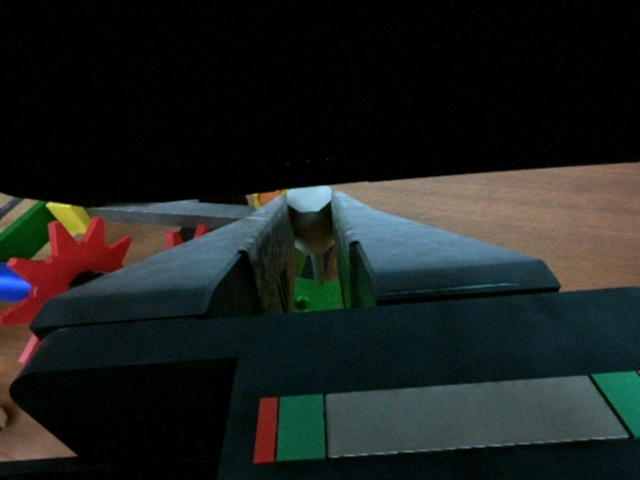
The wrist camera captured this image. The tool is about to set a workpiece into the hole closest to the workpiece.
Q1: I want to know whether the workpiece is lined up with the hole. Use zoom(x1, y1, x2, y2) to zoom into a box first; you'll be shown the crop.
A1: zoom(260, 210, 380, 330)
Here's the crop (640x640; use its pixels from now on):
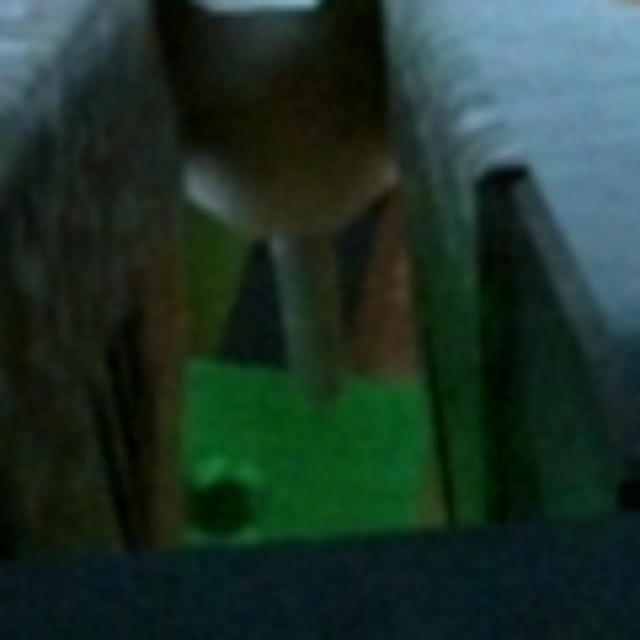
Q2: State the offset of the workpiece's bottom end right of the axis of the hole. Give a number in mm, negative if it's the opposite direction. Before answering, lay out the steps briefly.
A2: Leading end at (324, 405), hole at (219, 500)
Gap along the axis ≈ 4.5 mm
Pushed straight in, it lands at (329, 438)
Its miss has a component of 120.7 px right
Scale that way ≈ 12.15 px/mm
Offset = 120.7 / 12.15 = 9.9 mm
So: 9.9
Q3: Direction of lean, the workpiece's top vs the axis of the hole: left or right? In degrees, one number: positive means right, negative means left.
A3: 1
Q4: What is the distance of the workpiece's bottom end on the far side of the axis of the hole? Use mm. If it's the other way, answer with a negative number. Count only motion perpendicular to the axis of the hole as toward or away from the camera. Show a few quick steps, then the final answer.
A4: Leading end at (324, 405), hole at (219, 500)
Gap along the axis ≈ 4.5 mm
Pushed straight in, it lands at (329, 438)
Its miss has a component of 35.9 px away from the camera
Scale that way ≈ 9.88 px/mm
Offset = 35.9 / 9.88 = 3.6 mm
So: 3.6
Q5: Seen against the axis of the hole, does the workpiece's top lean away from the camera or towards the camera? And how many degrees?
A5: towards, 6 degrees
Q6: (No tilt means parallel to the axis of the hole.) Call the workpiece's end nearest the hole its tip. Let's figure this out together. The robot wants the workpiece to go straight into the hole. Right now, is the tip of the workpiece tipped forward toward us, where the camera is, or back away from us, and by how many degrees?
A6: Back away from us, 6 degrees.
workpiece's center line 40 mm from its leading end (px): (281, 79)
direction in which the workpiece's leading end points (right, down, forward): [0.07, 0.63, 0.77]
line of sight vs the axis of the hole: 36 degrees
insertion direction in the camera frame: [0.11, 0.70, 0.70]
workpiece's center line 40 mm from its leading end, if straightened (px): (259, 37)
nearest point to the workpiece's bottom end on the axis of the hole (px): (211, 467)
